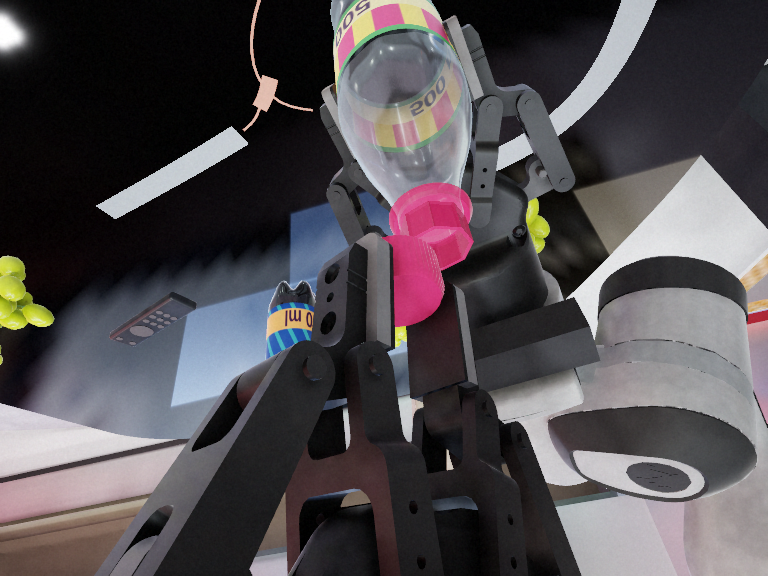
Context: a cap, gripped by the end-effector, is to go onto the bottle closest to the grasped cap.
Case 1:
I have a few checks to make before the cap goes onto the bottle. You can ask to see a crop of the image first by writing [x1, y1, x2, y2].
[230, 180, 500, 450]
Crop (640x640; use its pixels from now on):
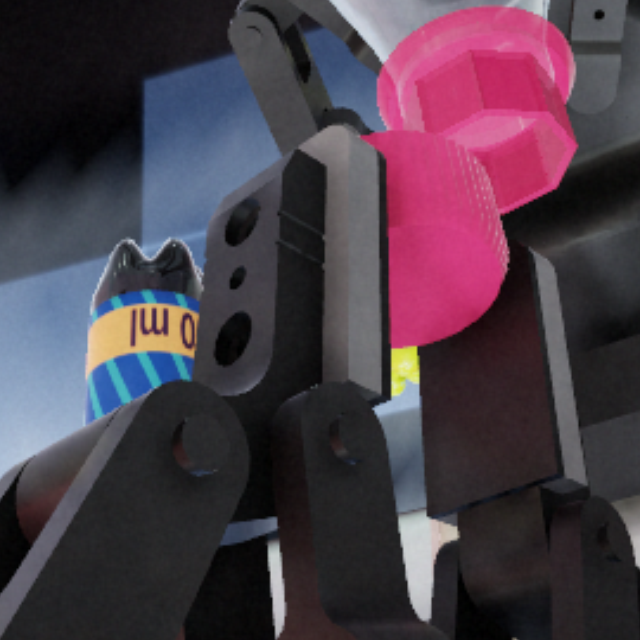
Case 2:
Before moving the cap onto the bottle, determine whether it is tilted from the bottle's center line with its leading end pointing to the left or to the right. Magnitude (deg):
Left, 1°
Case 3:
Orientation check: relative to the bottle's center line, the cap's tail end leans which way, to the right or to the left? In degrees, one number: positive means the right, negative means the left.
+1
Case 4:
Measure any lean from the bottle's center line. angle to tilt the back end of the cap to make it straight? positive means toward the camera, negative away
-4°
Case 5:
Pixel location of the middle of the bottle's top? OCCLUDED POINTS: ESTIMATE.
(495, 165)
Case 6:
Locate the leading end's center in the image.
(388, 206)
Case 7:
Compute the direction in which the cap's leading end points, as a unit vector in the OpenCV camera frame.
[-0.11, -0.76, 0.64]
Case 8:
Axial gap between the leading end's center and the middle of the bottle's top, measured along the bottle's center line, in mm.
5.6 mm
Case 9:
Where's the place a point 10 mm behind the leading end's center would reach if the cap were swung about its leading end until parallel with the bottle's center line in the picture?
(398, 261)
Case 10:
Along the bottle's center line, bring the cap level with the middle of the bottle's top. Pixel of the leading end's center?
(384, 177)
